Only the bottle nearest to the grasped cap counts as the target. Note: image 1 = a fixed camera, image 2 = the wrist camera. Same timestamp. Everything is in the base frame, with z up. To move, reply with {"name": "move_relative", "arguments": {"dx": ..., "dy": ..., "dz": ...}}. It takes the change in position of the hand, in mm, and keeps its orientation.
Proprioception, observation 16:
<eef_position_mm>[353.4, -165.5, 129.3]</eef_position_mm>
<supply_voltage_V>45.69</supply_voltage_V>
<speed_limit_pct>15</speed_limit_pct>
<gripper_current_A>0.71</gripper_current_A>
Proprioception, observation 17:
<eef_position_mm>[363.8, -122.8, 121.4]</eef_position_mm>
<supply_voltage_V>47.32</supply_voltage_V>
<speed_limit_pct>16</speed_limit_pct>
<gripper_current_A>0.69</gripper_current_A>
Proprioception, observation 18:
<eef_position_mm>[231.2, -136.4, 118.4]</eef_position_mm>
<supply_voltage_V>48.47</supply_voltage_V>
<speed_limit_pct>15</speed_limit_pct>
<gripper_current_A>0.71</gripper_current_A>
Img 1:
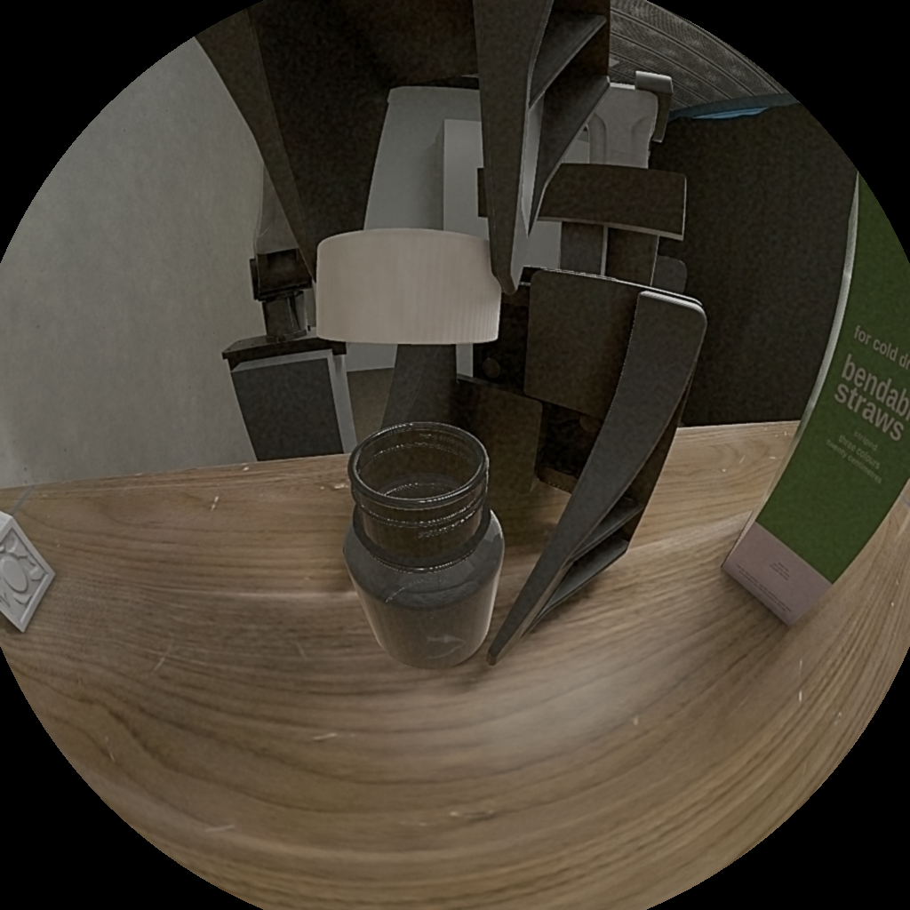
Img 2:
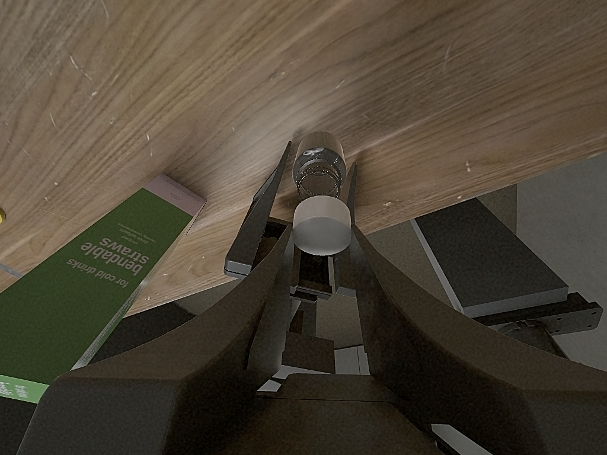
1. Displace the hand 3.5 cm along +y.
{"name": "move_relative", "arguments": {"dx": 0.0, "dy": 35.0, "dz": 0.0}}
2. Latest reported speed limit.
15%
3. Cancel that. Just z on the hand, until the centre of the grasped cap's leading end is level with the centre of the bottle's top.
{"name": "move_relative", "arguments": {"dx": 0.0, "dy": 0.0, "dz": -27.7}}
